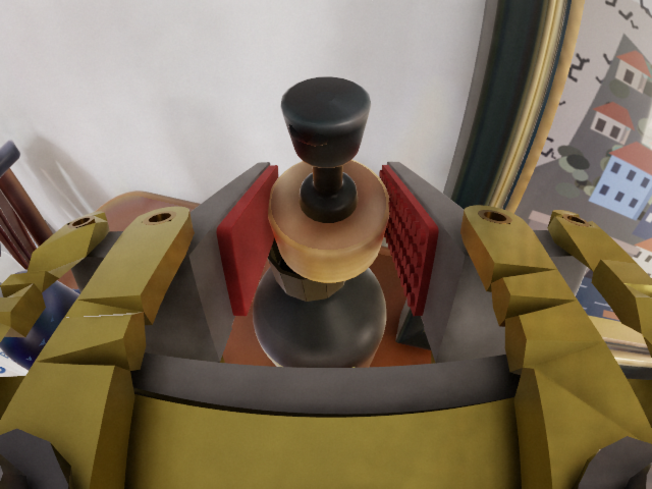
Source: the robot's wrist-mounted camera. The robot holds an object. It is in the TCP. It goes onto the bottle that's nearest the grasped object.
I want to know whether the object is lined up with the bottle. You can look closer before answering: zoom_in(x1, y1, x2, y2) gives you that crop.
zoom_in(120, 0, 480, 360)
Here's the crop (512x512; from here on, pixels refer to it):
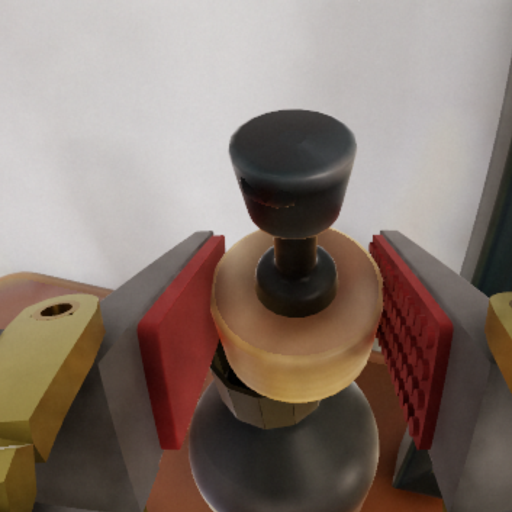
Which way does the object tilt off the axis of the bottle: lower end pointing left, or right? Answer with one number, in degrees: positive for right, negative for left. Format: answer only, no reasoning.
0
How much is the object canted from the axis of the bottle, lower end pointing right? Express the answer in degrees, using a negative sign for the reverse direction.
0
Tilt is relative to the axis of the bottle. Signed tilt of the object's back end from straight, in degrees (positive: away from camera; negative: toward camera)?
-7°
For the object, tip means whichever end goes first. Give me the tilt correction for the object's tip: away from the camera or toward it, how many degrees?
Toward the camera, 7°
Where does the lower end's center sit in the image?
(297, 335)
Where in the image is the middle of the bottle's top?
(266, 343)
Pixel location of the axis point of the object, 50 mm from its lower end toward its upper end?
(293, 177)
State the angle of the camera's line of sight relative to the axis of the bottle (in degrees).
36°
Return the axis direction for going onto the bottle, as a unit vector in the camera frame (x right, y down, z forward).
[0.04, 0.57, 0.82]
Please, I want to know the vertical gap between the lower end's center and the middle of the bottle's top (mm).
3.4 mm
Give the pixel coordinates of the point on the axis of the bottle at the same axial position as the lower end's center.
(265, 336)
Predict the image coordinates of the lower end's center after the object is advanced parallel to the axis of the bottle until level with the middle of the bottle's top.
(298, 342)
